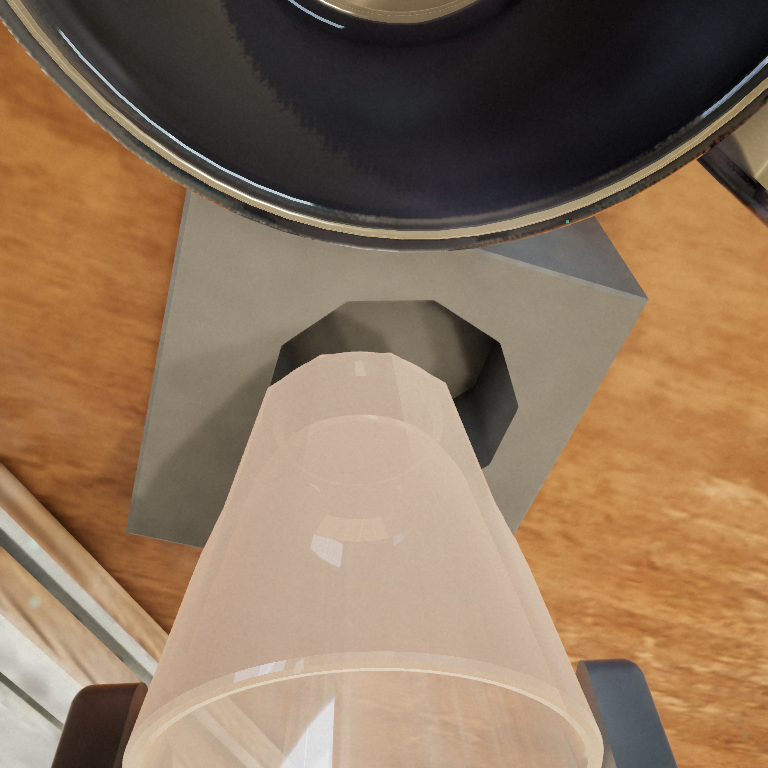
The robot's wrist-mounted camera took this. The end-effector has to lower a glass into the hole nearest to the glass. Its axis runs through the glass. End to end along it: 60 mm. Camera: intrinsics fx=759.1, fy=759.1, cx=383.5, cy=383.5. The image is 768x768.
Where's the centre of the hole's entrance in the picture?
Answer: (391, 408)

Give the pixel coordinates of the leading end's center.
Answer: (358, 427)

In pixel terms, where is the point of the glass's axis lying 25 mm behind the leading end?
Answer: (360, 543)

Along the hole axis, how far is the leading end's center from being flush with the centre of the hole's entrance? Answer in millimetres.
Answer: 11 mm

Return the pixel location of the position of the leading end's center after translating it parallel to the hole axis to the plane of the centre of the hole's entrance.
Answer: (359, 391)

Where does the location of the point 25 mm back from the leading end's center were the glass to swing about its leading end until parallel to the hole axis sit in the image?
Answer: (356, 531)

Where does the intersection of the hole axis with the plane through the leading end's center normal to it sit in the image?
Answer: (392, 445)

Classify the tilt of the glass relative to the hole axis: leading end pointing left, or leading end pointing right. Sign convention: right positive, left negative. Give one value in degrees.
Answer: -2

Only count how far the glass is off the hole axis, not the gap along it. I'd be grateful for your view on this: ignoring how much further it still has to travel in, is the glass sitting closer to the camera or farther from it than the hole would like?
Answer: closer

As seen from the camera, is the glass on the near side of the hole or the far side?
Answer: near

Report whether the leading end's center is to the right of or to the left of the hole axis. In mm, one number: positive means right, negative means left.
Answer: -6

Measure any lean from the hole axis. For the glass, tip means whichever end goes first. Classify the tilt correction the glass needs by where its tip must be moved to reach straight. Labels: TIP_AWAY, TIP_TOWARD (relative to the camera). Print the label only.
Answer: TIP_AWAY

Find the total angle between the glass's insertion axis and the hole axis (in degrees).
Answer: 6
